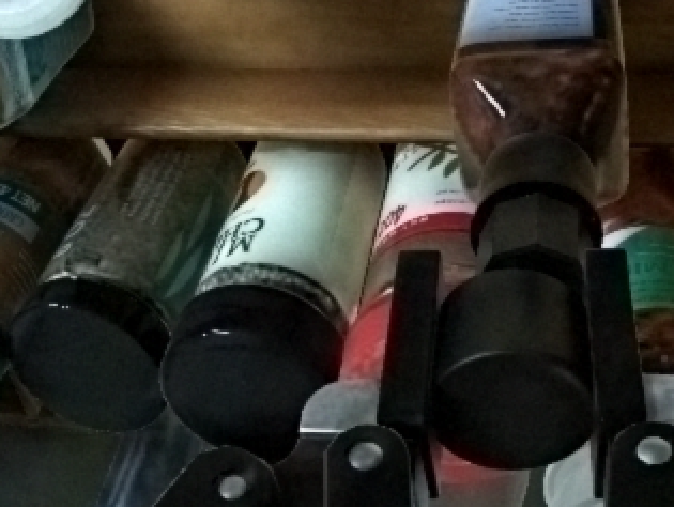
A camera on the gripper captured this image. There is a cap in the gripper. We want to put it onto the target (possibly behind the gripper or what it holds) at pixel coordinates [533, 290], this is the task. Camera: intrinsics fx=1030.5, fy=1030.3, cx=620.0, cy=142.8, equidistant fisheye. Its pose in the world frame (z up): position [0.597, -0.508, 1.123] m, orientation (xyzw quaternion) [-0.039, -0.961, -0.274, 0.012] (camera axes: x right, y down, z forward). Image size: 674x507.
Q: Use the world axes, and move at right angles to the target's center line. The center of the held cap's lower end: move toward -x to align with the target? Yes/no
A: Yes
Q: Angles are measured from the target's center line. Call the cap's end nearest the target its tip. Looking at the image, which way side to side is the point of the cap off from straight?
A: Left
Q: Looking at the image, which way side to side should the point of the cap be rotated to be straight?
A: Right
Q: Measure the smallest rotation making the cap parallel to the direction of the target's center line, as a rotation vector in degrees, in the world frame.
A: [-1, 2, 0]
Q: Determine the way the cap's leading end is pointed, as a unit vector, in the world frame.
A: [0.04, 0.01, -1.00]
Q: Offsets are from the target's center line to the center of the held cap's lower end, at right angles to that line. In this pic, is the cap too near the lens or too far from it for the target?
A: Too near
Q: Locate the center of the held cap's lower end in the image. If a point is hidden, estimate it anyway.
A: x=513, y=329
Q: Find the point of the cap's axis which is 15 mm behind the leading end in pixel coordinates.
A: x=513, y=392
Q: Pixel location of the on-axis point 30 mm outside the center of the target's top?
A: x=529, y=411
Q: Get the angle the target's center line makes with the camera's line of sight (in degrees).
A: 40.0°
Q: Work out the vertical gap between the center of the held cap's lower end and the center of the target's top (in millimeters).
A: 15.0 mm
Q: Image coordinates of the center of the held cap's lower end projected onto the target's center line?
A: x=531, y=347
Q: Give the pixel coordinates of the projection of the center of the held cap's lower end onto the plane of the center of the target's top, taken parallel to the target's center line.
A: x=516, y=273
